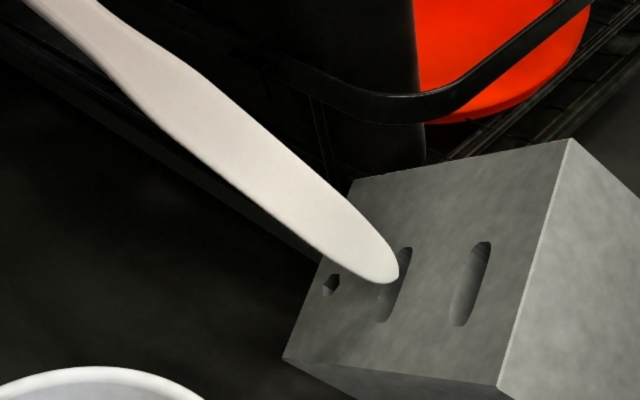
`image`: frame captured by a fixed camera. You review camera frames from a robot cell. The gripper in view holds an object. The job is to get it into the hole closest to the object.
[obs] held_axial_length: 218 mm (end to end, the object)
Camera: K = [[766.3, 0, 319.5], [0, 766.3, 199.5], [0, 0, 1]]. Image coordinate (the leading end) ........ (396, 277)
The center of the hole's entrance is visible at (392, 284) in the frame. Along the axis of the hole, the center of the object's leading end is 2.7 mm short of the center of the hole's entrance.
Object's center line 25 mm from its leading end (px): (315, 212)
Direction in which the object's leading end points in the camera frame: [0.74, 0.60, 0.32]
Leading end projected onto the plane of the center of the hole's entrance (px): (404, 282)
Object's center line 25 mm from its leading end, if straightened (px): (315, 224)
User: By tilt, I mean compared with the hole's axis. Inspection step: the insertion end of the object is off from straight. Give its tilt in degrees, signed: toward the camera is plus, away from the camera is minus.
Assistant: 9°
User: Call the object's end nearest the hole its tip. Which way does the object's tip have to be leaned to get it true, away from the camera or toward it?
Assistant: Away
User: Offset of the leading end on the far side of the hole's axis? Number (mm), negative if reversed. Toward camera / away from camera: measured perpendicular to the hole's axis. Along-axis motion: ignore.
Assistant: -3.6
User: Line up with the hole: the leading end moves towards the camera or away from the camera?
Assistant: Away
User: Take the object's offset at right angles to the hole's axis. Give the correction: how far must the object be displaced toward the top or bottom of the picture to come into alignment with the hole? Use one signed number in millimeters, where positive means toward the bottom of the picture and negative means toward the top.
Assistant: +1.8 mm
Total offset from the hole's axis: 4.0 mm
